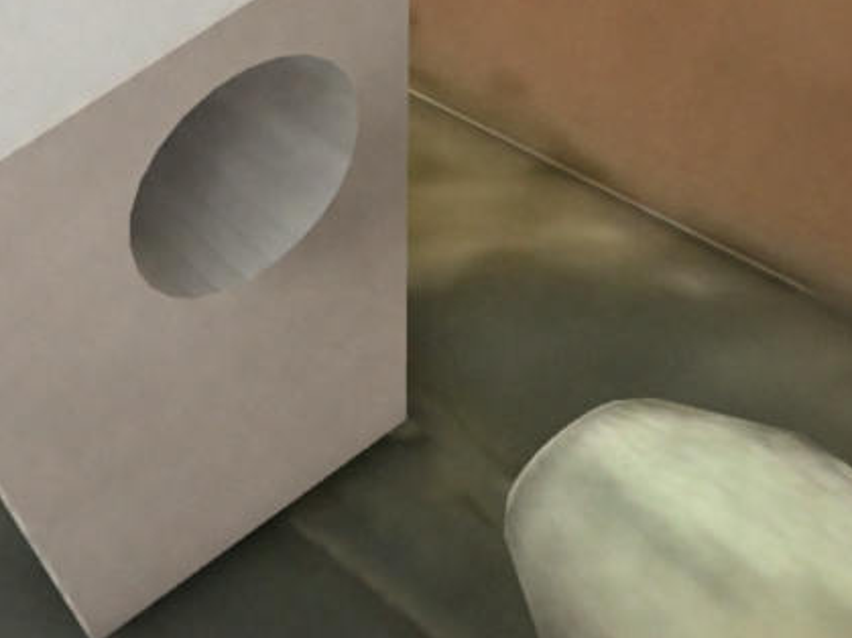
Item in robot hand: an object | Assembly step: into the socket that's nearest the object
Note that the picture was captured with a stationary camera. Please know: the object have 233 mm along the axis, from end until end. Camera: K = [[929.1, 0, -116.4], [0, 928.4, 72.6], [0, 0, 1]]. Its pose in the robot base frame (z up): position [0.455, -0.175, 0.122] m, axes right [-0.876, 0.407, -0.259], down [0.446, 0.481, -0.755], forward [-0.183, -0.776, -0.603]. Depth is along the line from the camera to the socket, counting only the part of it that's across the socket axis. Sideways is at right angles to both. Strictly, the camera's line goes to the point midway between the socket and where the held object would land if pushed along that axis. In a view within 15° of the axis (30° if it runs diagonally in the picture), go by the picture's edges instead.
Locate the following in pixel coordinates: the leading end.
(565, 461)
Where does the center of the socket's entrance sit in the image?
(247, 184)
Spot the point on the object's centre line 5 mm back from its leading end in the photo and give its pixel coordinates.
(650, 534)
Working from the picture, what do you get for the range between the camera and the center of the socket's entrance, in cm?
8.0 cm
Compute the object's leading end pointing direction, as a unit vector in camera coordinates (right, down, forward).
[-0.39, -0.50, 0.77]
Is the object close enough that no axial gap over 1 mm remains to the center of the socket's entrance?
No
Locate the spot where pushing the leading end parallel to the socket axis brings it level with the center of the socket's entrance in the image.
(257, 207)
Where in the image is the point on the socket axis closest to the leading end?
(564, 440)
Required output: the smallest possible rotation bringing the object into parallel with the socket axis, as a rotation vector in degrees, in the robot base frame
[1, 0, 1]
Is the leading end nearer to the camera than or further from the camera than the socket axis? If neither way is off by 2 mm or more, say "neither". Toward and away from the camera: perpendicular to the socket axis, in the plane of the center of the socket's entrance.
Further
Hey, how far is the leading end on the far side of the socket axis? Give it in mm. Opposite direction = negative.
3.4
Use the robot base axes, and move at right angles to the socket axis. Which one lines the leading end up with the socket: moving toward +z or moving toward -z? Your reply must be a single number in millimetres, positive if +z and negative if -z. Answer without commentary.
3.4
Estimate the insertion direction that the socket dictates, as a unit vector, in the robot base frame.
[0.00, -1.00, 0.00]
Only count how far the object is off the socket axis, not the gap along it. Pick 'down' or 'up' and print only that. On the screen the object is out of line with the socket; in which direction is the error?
down
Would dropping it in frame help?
No
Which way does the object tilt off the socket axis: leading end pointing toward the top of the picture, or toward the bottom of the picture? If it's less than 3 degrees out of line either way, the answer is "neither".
neither
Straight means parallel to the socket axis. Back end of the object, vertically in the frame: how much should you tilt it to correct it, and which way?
2°, up
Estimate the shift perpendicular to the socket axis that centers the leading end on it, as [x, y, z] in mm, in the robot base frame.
[0.9, 0.0, 3.4]
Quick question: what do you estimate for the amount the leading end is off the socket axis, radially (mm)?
3.5 mm
